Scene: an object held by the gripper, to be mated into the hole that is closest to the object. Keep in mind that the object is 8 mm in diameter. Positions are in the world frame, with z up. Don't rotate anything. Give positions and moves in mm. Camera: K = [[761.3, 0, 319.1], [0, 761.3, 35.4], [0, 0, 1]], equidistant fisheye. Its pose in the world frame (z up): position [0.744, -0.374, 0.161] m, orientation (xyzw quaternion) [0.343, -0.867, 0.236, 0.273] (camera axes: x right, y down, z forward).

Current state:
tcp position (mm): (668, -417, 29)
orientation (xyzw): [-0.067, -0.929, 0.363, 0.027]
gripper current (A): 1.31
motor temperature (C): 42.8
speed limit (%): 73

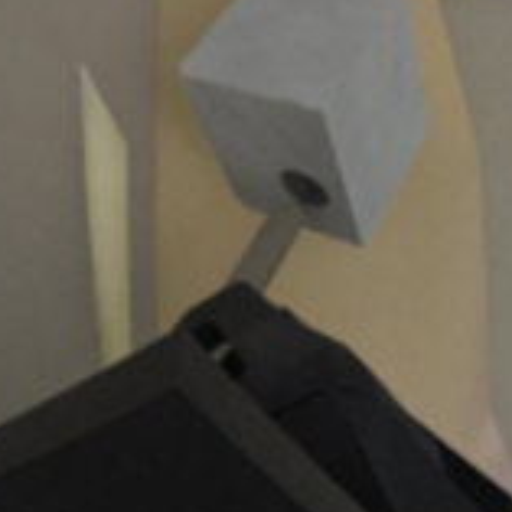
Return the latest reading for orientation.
[-0.067, -0.929, 0.363, 0.027]
